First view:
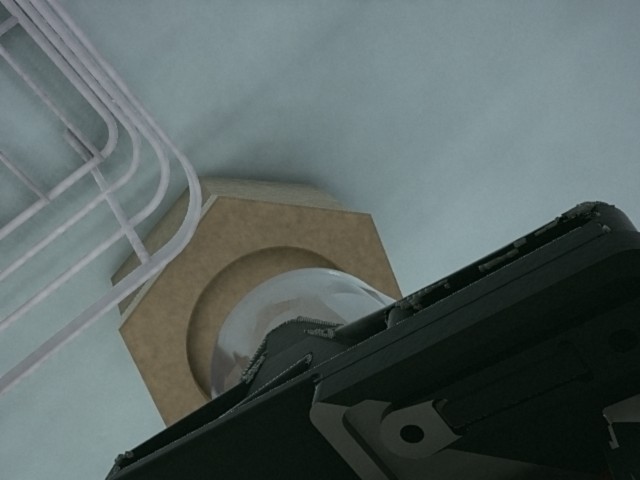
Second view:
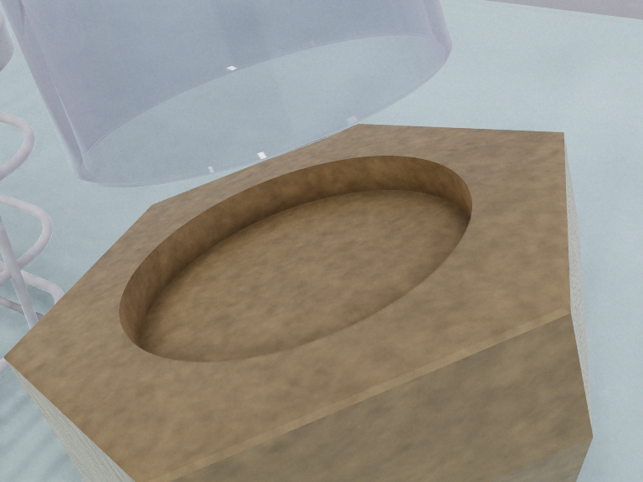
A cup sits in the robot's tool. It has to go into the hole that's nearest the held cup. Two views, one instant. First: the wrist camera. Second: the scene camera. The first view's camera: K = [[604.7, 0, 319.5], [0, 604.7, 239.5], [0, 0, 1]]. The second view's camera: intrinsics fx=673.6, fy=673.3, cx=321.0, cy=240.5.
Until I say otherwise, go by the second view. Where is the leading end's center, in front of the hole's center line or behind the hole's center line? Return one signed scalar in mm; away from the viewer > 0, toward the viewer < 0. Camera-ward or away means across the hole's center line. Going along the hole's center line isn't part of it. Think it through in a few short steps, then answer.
The second view: leading end at (261, 101), hole at (290, 239)
The first view: leading end at (310, 367), hole at (281, 339)
Let g be the gap along the axis, d the offset away from the second view's camera, and s the offset to the right in the second view
s ≈ 4.9 mm
In the second view it looks 29.2 mm out along the axis: 0.9 g + 0.43 d - 0.01 s = 29.2
In the first view it looks 16.1 mm out along the axis: 0.32 g - 0.62 d + 0.71 s = 16.1
Solving: g = 33.9 mm, d = -2.9 mm
Answer: -2.9
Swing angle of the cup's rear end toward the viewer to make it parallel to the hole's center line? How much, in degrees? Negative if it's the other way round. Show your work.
Leading end at (261, 101)
10 mm back along its center line: (245, 55)
If it were straight, that would be at (244, 55)
The difference has a component of 0.1 px away from the viewer
At about 0.91 px/mm, that's 0.1 / 0.91 = 0.1 mm
Its rear end leans asin(0.1 / 10) = 1° that way, so its leading end points toward the viewer
Answer: +1
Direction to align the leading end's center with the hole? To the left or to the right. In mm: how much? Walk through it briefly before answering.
Leading end at (261, 101), hole at (290, 239)
Gap along the axis ≈ 33.8 mm
Pushed straight in, it lands at (311, 236)
Its miss has a component of 20.8 px to the right
Scale that way ≈ 4.27 px/mm
Offset = 20.8 / 4.27 = 4.9 mm
Answer: 4.9 mm left
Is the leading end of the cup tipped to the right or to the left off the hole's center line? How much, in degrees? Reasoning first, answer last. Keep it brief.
Leading end at (261, 101)
10 mm back along its center line: (245, 55)
If it were straight, that would be at (244, 55)
The difference has a component of 1.2 px to the right
At about 4.91 px/mm, that's 1.2 / 4.91 = 0.2 mm
Its rear end leans asin(0.2 / 10) = 1° that way, so its leading end points to the left
Answer: 1 degree left
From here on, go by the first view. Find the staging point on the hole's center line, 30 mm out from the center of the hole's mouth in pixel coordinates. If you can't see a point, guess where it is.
(297, 357)
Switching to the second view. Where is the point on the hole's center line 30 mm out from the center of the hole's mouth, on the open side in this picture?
(244, 122)
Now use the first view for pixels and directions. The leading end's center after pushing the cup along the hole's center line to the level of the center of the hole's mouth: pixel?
(291, 346)
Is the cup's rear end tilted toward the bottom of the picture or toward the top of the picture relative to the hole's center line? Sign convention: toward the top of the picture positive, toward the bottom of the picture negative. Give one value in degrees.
+1
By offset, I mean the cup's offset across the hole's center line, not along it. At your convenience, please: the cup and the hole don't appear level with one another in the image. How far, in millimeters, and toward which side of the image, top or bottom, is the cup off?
Toward the bottom, 3.5 mm
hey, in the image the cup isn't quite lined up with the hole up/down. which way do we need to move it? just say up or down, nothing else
up
